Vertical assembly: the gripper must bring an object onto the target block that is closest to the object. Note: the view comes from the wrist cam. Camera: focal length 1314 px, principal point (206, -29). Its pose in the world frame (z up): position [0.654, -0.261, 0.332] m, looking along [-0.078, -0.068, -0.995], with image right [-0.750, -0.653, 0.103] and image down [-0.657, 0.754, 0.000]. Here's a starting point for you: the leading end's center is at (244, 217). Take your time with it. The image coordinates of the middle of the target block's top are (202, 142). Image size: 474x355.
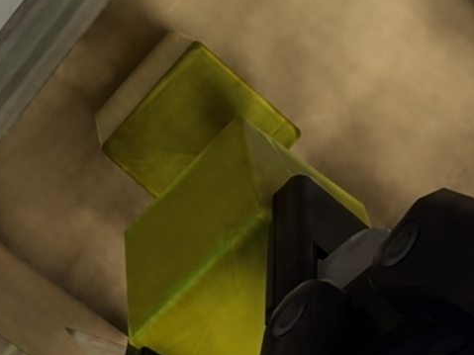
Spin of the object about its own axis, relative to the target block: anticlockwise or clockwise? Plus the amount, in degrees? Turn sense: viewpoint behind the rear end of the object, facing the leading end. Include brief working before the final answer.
Across its leading end, its midline runs from (186, 274) to (303, 159)
Matched to the target block, that would run from (184, 272) to (306, 161)
So it's rolled about 3° anticlockwise
=> 3° anticlockwise

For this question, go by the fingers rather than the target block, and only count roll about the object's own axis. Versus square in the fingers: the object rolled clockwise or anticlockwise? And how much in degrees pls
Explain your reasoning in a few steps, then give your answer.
Across its leading end, its midline runs from (186, 274) to (303, 159)
Square in the fingers, that would run from (186, 273) to (304, 160)
So it's rolled about 1° anticlockwise
=> 1° anticlockwise

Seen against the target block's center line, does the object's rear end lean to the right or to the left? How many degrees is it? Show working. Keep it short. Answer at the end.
Leading end at (244, 217)
20 mm back along its center line: (258, 294)
If it were straight, that would be at (261, 242)
The difference has a component of 1.0 px to the left
At about 6.46 px/mm, that's 1.0 / 6.46 = 0.2 mm
Its rear end leans asin(0.2 / 20) = 1° that way, so its leading end points to the right
=> 1° left

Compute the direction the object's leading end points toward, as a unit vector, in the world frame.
[0.27, -0.32, -0.91]

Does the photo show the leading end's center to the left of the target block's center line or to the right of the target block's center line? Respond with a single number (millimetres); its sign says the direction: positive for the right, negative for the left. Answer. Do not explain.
3.0

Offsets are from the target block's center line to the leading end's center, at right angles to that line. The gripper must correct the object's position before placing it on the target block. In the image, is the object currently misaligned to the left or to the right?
To the right

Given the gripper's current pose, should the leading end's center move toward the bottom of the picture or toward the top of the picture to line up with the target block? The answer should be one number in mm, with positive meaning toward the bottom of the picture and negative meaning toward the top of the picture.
-7.7

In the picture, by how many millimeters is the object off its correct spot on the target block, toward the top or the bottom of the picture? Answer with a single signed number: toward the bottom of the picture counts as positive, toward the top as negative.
+7.7 mm

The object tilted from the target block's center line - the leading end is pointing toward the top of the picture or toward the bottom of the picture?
up

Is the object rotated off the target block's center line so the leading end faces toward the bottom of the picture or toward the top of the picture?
up

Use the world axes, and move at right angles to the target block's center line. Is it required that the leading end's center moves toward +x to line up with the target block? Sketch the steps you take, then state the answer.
Move to the right ≈ -3.0 mm, along [-0.75, -0.66, 0.00]
Move toward the bottom of the picture ≈ -7.7 mm, along [-0.66, 0.75, 0.00]
x: -3.0 × -0.75 + -7.7 × -0.66 = 7.3 mm
=> yes

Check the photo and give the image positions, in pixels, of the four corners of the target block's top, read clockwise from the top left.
(196, 38), (305, 133), (208, 246), (98, 150)

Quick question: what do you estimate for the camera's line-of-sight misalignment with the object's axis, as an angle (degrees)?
36

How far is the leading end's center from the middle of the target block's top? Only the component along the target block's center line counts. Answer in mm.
Hard to tell from nearly end-on: roughly 31 to 58 mm. A look from the side would help.

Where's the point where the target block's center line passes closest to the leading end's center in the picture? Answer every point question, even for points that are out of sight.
(226, 172)
